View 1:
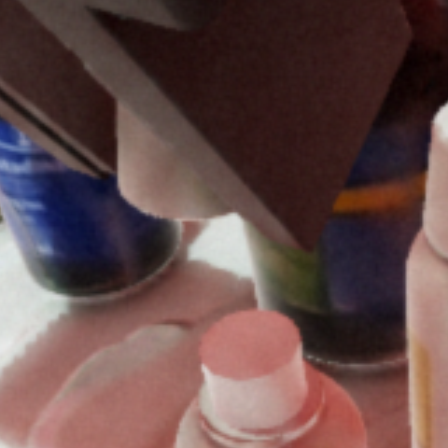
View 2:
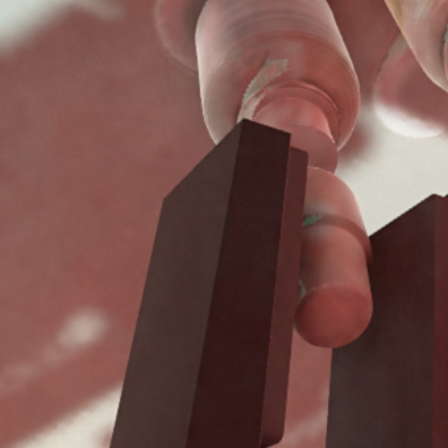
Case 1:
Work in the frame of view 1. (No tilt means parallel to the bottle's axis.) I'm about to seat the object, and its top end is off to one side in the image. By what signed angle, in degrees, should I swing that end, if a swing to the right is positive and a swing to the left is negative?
-7°
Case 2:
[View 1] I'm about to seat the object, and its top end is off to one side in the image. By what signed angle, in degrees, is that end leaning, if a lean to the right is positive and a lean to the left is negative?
7°
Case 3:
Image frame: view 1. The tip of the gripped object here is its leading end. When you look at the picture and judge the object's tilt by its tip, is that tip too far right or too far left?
The tip is too far left.
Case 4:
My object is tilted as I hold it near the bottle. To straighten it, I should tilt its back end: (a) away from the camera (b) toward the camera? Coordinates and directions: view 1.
b
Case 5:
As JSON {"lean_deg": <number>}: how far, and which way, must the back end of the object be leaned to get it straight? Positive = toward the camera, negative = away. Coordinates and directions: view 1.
{"lean_deg": 3}
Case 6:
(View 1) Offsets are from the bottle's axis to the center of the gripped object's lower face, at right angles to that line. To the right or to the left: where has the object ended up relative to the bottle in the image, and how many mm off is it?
To the left, 1.9 mm
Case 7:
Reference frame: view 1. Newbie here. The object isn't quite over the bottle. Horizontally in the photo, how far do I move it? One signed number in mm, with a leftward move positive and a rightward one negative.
-1.9 mm
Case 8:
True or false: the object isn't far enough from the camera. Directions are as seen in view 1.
False
